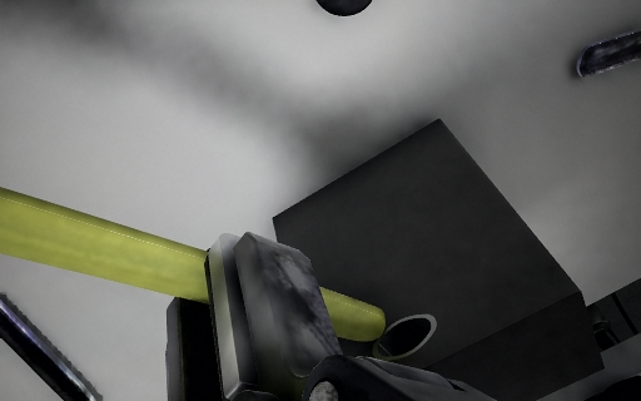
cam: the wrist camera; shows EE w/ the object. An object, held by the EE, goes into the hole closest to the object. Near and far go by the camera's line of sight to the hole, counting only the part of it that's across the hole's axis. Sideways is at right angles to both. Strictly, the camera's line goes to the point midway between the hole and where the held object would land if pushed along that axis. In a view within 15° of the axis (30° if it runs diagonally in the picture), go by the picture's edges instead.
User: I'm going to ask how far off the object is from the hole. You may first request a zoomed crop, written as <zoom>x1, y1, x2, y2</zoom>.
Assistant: <zoom>320, 231, 490, 401</zoom>
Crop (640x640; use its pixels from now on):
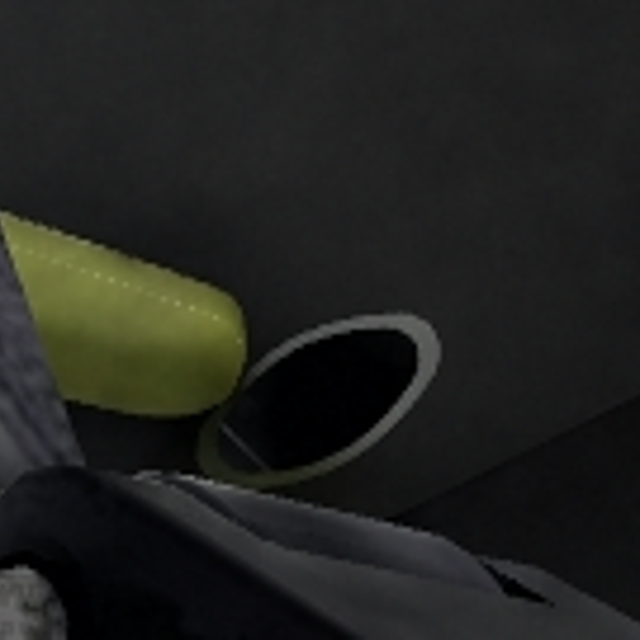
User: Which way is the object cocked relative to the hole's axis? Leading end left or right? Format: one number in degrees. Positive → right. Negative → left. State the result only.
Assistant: 22
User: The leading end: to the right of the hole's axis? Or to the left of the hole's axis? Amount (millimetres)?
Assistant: Left, 3.8 mm
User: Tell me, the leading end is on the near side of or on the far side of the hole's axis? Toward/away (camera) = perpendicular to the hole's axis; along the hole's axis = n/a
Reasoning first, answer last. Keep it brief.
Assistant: Leading end at [211, 362], hole at [316, 399]
Gap along the axis ≈ 2.0 mm
Pushed straight in, it lands at [222, 374]
Its miss has a component of 82.5 px to the far side
Scale that way ≈ 11.55 px/mm
Offset = 82.5 / 11.55 = 7.1 mm
Answer: Far side
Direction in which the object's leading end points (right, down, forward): [0.76, 0.34, 0.55]
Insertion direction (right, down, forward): [0.49, 0.61, 0.63]
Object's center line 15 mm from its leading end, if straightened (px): [123, 267]
